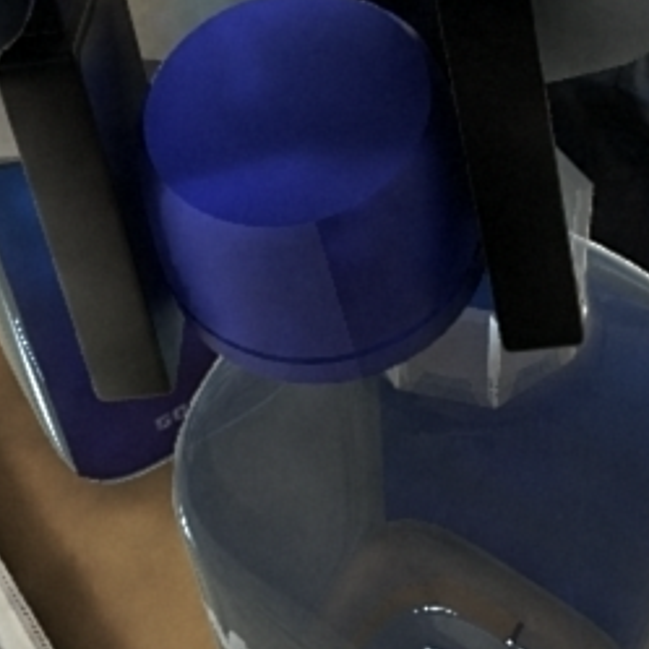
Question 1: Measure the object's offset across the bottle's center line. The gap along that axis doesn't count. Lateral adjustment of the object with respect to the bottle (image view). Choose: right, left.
Right
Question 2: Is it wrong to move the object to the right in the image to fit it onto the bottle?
No
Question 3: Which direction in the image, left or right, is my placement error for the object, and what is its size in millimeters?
Left, 13.5 mm
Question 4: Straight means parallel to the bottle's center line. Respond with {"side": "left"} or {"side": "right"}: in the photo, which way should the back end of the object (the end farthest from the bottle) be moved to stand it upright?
{"side": "right"}
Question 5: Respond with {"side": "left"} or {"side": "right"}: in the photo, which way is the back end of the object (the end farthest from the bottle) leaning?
{"side": "left"}
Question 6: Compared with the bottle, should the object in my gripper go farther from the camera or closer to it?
It should go farther from the camera.
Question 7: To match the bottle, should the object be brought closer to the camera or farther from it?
Farther
